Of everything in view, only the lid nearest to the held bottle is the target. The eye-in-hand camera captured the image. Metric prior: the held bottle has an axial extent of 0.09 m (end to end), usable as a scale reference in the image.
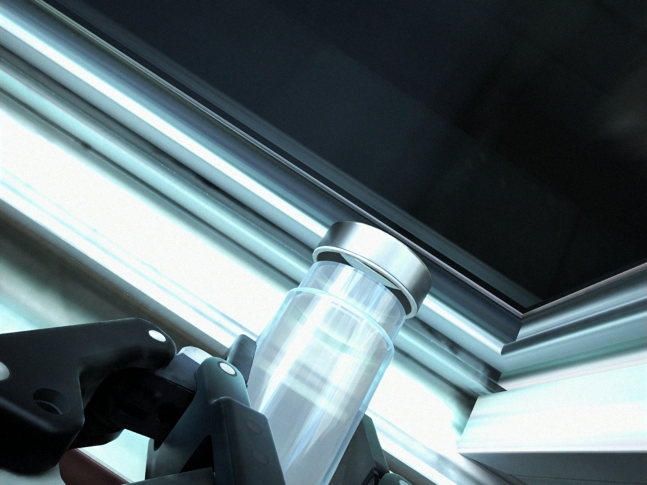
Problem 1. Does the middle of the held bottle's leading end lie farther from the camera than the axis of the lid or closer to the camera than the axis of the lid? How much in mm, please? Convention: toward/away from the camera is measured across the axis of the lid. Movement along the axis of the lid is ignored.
Closer, 5.1 mm
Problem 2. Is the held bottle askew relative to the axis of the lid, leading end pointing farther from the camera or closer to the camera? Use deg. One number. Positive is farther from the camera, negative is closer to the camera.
5
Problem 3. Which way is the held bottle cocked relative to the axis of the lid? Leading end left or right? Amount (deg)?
Left, 1°
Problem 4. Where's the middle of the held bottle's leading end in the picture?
(356, 294)
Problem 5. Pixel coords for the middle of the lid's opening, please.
(362, 284)
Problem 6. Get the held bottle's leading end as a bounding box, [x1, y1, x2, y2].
[310, 260, 406, 325]
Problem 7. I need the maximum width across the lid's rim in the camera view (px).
110 px
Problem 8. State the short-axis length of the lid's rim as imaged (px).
37 px
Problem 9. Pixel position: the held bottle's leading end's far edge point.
(346, 311)
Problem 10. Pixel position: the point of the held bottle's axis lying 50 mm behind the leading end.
(285, 420)
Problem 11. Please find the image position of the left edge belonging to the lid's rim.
(316, 256)
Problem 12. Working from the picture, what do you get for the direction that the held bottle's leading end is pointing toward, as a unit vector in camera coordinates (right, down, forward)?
[0.48, -0.76, 0.44]
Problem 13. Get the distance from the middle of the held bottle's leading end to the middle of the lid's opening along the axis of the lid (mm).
6.2 mm
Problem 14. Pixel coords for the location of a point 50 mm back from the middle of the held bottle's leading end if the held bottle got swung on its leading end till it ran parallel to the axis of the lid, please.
(281, 419)
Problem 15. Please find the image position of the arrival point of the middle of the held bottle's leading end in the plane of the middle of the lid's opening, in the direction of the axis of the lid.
(365, 280)
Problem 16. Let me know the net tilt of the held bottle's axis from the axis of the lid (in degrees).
5°
